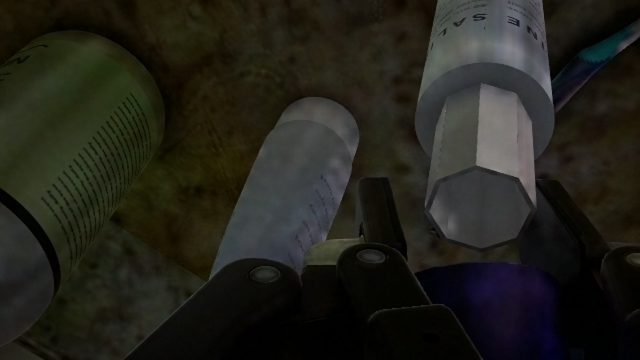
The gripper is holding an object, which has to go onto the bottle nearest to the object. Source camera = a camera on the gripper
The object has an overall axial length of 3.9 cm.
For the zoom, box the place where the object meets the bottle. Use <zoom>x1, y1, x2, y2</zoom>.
<zoom>340, 60, 640, 360</zoom>
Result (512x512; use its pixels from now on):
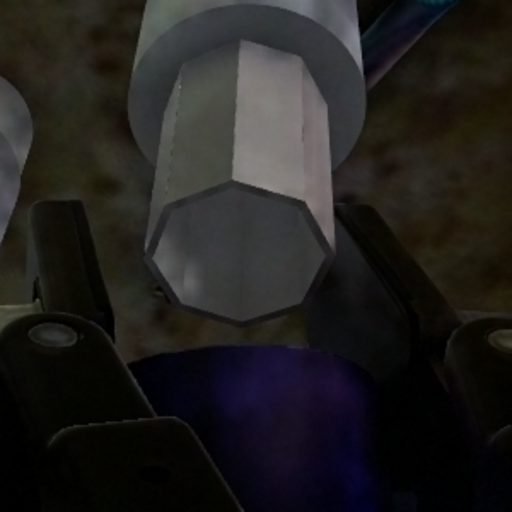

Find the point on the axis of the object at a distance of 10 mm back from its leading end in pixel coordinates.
[234, 477]

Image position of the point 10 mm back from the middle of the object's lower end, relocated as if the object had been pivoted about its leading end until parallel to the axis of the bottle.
[223, 457]

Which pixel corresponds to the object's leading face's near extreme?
[239, 341]

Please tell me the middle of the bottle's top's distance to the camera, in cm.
15.9 cm

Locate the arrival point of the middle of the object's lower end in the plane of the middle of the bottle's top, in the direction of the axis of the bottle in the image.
[230, 321]

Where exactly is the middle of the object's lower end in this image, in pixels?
[226, 397]

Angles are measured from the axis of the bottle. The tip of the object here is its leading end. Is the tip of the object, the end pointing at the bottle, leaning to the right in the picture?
No

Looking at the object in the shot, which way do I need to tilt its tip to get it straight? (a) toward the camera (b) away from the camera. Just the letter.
b

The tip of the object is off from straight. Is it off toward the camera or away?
toward

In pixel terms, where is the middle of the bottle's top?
[238, 257]

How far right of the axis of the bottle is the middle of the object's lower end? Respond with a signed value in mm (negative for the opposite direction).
-1

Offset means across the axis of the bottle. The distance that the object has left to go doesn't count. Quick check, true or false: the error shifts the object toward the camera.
False

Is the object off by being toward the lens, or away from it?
Away from the lens, 11 mm.
